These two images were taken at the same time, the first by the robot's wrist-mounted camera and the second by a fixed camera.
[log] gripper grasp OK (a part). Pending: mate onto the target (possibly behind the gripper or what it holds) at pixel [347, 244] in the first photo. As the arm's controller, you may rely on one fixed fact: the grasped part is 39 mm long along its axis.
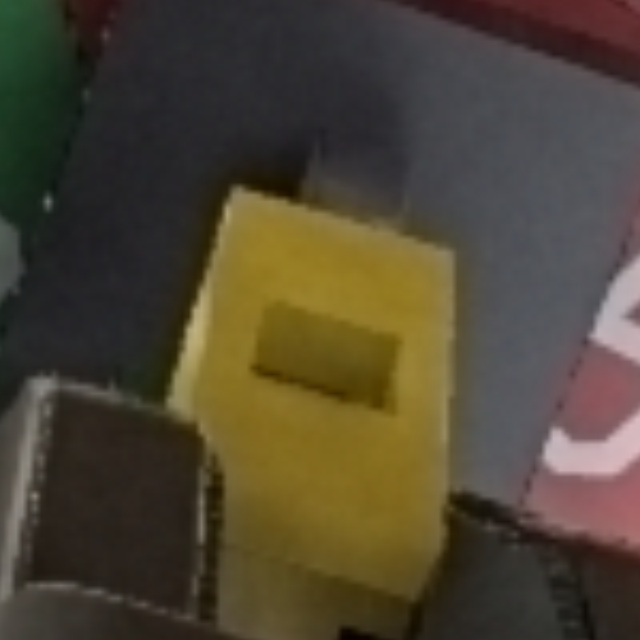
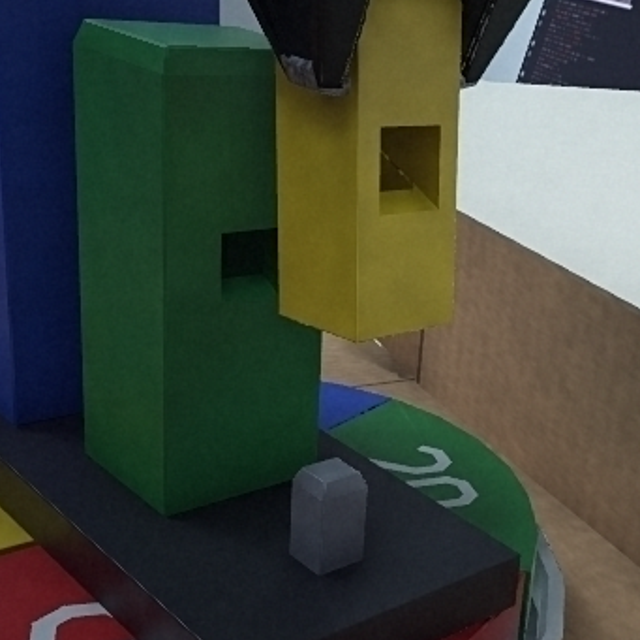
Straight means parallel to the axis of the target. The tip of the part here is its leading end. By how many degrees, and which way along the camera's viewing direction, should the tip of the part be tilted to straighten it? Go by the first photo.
4.3° away from the camera

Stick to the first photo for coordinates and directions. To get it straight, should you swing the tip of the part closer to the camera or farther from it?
farther

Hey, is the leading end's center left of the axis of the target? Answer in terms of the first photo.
yes

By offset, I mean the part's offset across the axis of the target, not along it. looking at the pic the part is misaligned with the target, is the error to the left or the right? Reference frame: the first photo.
to the left

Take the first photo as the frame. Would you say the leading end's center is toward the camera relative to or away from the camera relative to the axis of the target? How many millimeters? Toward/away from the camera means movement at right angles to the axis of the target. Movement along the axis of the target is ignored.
toward, 2.6 mm

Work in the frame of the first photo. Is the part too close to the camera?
Yes.

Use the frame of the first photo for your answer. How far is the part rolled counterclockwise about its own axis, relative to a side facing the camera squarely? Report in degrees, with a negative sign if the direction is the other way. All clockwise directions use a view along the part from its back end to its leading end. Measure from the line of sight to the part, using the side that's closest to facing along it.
-9.8

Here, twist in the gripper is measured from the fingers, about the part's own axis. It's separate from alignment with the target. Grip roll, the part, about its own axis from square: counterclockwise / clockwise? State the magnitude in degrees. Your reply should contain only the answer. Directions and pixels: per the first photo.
counterclockwise, 0.5°
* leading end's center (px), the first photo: (312, 315)
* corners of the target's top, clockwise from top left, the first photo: (321, 192), (402, 220), (373, 295), (292, 267)
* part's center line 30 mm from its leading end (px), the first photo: (279, 571)
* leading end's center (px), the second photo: (367, 319)
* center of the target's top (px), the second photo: (330, 468)
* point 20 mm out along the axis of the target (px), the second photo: (338, 311)
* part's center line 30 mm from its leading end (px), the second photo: (369, 51)
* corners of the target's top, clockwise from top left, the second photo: (295, 465), (337, 453), (365, 471), (323, 484)
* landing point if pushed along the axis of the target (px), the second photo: (358, 469)
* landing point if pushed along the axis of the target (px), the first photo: (320, 205)
